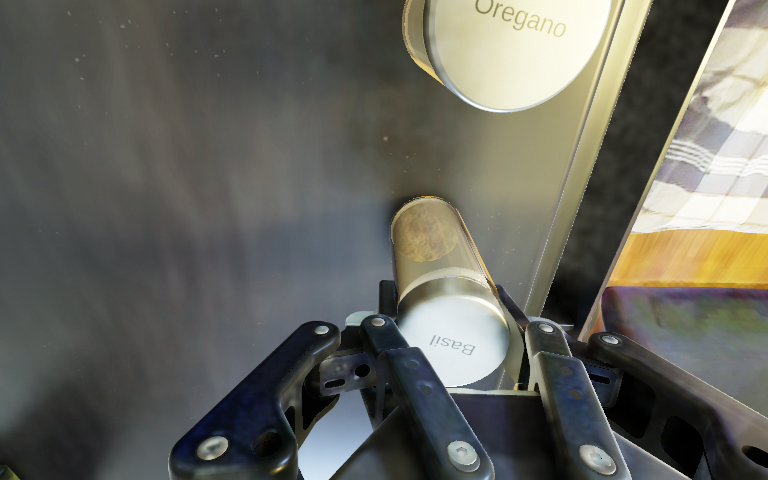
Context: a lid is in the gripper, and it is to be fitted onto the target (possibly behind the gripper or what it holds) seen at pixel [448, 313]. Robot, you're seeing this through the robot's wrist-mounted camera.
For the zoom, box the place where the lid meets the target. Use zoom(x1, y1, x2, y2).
zoom(300, 190, 530, 420)
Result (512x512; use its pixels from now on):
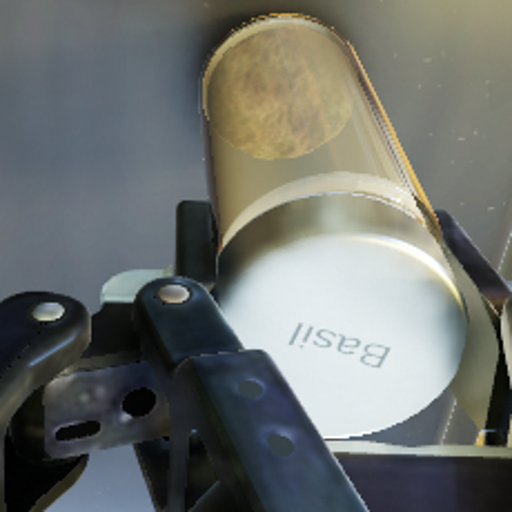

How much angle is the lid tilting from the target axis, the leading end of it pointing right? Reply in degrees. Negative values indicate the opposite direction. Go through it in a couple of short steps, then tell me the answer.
Leading end at [326, 294]
10 mm back along its center line: [335, 330]
If it were straight, that would be at [337, 334]
The difference has a component of 0.6 px left
At about 5.8 px/mm, that's 0.6 / 5.8 = 0.1 mm
Its tail end leans asin(0.1 / 10) = 1° that way, so its leading end points right
So: 1

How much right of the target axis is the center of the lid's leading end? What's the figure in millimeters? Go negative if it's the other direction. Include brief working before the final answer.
Leading end at [326, 294], target at [331, 275]
Gap along the axis ≈ 4.3 mm
Pushed straight on, it lands at [322, 278]
Its miss has a component of 9.4 px left
Scale that way ≈ 5.33 px/mm
Offset = 9.4 / 5.33 = 1.8 mm
So: -1.8

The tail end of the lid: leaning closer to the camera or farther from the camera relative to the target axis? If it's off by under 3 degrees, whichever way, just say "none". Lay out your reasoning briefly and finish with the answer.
Leading end at [326, 294]
10 mm back along its center line: [335, 330]
If it were straight, that would be at [337, 334]
The difference has a component of 4.2 px closer to the camera
At about 4.11 px/mm, that's 4.2 / 4.11 = 1.0 mm
Its tail end leans asin(1.0 / 10) = 6° that way, so its leading end points farther from the camera
So: closer

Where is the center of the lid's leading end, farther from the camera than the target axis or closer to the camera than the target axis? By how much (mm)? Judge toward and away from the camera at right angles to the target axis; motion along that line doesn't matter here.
farther, 0.3 mm

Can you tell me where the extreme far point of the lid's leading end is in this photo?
[350, 382]

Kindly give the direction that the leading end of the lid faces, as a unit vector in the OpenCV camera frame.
[0.00, -0.42, 0.91]

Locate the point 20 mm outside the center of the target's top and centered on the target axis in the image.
[354, 356]
